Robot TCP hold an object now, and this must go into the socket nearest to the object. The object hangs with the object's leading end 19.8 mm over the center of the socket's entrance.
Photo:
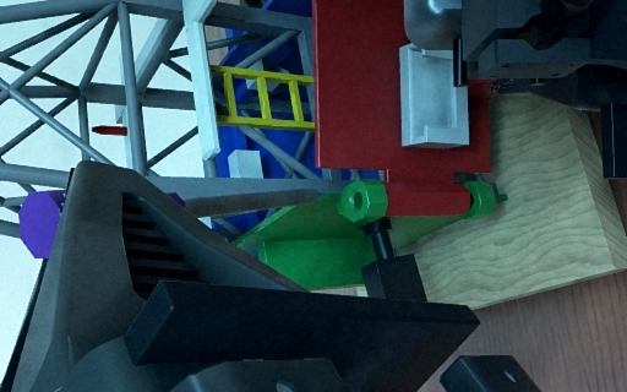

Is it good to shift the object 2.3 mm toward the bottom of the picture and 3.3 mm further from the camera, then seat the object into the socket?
Not yet. Tilt the object's tail end 3 degrees toward the top of the picture and 27 degrees further from the camera, pivoting on its leading end. Then make that move, and slide it straight in.
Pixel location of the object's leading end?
(319, 194)
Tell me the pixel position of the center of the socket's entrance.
(355, 200)
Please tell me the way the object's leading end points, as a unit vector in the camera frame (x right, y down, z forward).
[0.52, -0.06, 0.85]
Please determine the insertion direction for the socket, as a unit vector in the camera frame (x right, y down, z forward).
[0.85, 0.00, 0.52]
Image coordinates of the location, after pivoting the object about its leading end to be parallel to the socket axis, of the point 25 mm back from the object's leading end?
(261, 194)
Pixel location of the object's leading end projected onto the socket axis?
(314, 200)
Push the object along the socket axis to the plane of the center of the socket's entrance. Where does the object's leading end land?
(360, 194)
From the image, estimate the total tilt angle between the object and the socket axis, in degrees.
27 degrees
